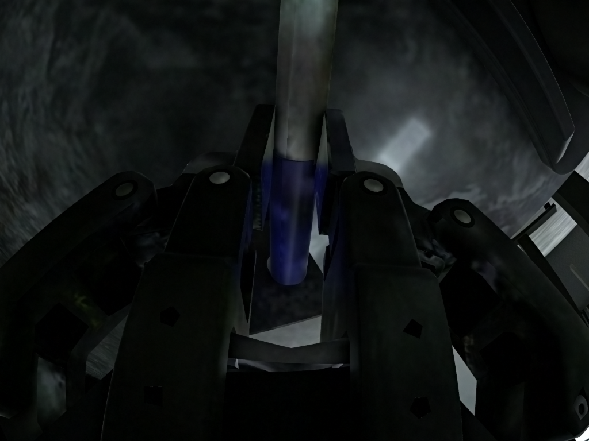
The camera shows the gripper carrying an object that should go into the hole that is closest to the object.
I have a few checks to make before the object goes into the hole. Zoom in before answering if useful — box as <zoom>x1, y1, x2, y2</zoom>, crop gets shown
<zoom>190, 110, 430, 350</zoom>
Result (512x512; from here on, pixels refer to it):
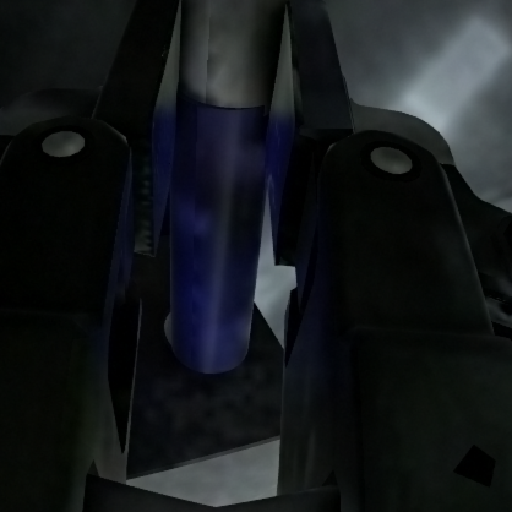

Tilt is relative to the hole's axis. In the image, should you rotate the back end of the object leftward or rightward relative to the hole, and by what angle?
Rightward, 9.0°

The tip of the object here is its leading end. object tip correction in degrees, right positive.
-9.0

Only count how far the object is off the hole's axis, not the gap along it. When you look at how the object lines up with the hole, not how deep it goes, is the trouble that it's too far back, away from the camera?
No

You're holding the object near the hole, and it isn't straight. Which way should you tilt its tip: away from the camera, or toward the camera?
toward

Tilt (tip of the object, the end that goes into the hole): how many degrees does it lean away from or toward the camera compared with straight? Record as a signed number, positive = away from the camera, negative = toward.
3.1°
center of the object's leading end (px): [209, 344]
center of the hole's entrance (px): [205, 330]
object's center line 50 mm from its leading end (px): [214, 154]
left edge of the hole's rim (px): [165, 320]
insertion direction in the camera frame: [-0.19, 0.78, 0.59]
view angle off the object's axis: 40.5°
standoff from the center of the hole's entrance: 7 mm
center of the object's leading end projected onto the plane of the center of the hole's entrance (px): [204, 364]
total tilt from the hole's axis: 9.5°
